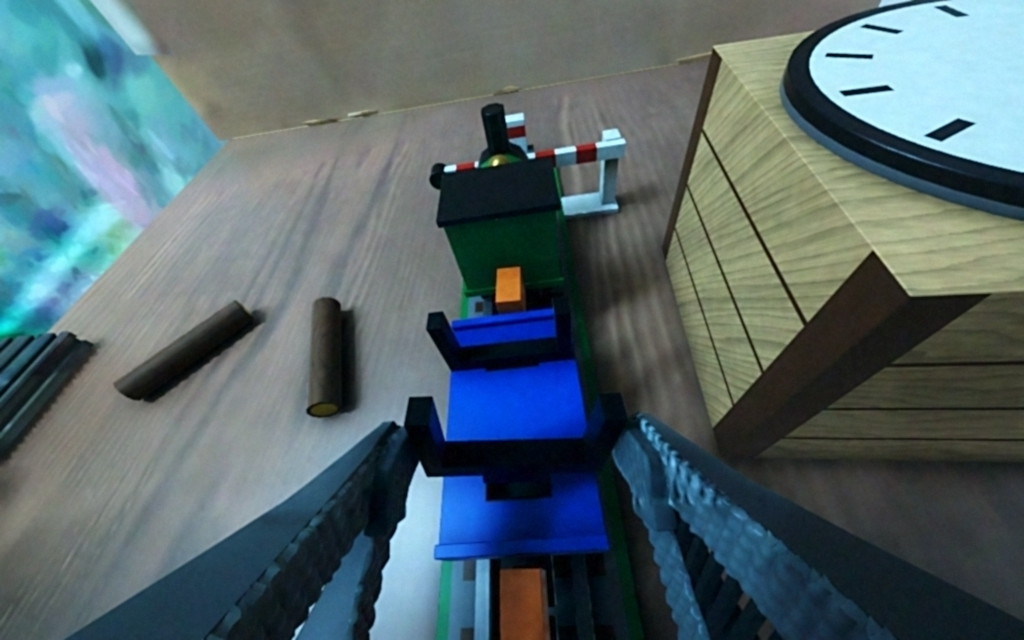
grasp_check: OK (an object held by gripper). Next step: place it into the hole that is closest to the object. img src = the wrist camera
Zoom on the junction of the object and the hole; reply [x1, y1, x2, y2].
[420, 380, 560, 520]
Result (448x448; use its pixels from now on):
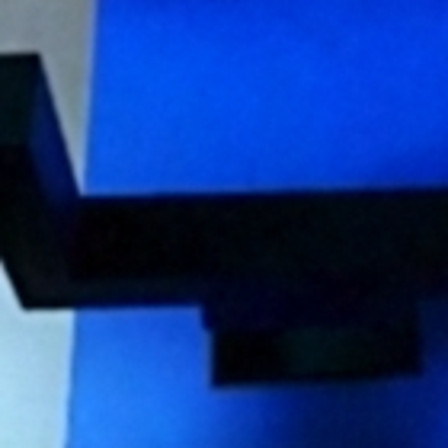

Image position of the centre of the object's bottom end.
(300, 296)

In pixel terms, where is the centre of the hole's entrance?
(312, 326)

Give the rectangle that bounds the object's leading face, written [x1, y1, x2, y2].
[206, 258, 395, 336]

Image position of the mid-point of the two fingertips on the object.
(307, 191)

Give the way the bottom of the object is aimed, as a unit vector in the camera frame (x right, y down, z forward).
[-0.01, 0.69, 0.73]

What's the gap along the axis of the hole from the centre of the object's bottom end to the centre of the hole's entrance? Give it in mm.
Unclear from nearly end-on: about 6 to 21 mm. A side view would help.

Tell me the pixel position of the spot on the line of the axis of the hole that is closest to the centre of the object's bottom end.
(296, 300)

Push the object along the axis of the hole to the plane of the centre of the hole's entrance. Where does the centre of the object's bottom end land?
(315, 321)

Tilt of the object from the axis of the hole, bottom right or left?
Left

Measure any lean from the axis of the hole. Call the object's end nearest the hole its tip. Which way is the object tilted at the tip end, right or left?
Left

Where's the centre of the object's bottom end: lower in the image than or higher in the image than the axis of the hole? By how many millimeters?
0 mm

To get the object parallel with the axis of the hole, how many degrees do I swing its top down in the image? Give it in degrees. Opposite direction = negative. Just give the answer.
7

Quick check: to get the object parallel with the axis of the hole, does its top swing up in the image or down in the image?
Down

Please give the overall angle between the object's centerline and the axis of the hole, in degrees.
11
